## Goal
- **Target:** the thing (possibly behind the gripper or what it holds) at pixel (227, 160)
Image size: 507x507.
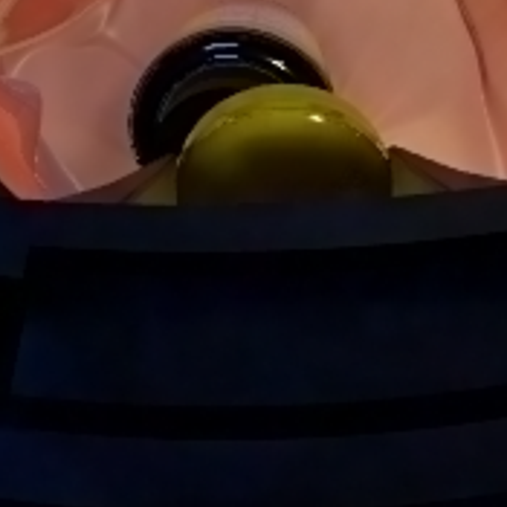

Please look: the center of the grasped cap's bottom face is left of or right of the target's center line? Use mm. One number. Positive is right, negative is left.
11.4

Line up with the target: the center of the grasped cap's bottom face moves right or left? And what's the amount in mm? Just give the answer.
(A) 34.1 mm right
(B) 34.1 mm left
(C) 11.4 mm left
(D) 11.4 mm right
C

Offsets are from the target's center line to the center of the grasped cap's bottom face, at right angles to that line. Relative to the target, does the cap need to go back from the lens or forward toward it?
Back from the lens, 1.3 mm.

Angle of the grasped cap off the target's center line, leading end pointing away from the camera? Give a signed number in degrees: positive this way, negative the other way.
-8

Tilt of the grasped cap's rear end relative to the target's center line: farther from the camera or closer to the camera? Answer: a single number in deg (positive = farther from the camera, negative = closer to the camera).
8

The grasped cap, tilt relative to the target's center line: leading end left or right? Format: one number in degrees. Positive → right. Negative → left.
-2

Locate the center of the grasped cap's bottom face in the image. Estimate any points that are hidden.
(283, 179)

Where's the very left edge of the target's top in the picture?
(150, 150)

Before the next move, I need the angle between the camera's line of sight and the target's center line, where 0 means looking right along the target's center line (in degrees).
17°

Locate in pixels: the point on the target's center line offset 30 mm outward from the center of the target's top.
(216, 208)

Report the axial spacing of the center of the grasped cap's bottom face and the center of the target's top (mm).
13.2 mm

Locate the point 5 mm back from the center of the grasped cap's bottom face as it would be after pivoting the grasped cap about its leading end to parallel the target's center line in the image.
(283, 187)

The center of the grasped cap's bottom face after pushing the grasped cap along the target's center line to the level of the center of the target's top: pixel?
(283, 160)
